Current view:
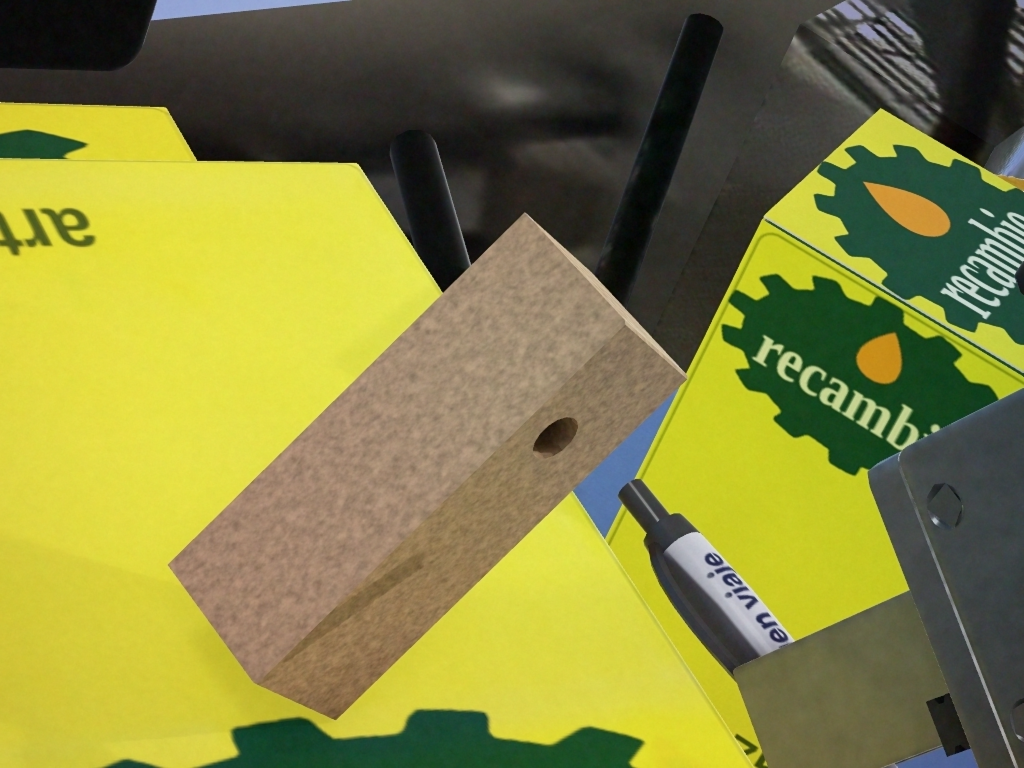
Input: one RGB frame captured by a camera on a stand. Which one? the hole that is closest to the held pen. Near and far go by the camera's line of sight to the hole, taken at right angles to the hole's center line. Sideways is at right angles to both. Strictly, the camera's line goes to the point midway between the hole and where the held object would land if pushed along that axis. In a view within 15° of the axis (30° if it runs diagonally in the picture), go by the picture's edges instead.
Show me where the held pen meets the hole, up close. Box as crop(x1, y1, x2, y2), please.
crop(460, 350, 780, 670)
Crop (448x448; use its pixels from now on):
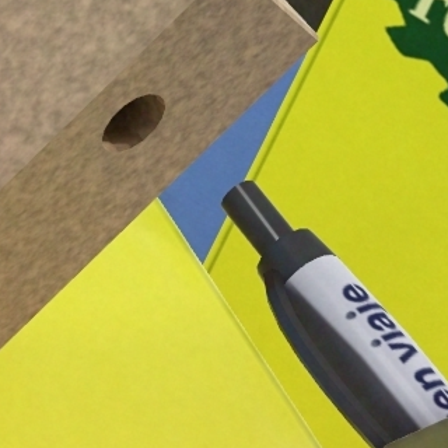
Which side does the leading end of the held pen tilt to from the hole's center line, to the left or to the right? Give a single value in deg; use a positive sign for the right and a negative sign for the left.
+2
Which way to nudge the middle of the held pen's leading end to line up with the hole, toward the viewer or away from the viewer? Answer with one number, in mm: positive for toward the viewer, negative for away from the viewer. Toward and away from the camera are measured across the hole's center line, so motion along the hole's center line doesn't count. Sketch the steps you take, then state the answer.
Leading end at (238, 195), hole at (133, 123)
Gap along the axis ≈ 12.1 mm
Pushed straight in, it lands at (181, 131)
Its miss has a component of 37.6 px away from the viewer
Scale that way ≈ 4.05 px/mm
Offset = 37.6 / 4.05 = 9.3 mm
Answer: +9.3
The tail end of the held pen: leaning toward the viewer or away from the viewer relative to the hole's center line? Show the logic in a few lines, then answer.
Leading end at (238, 195)
30 mm back along its center line: (381, 371)
If it were straight, that would be at (385, 362)
The difference has a component of 4.5 px away from the viewer
At about 3.58 px/mm, that's 4.5 / 3.58 = 1.3 mm
Its tail end leans asin(1.3 / 30) = 2° that way, so its leading end points toward the viewer
Answer: away
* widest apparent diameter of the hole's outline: 76 px
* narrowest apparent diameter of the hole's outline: 38 px
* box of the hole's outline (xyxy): [101, 94, 165, 152]
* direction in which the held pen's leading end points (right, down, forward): [-0.55, -0.68, 0.49]
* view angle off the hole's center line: 60°
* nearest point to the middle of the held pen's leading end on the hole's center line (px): (190, 188)
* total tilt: 3°
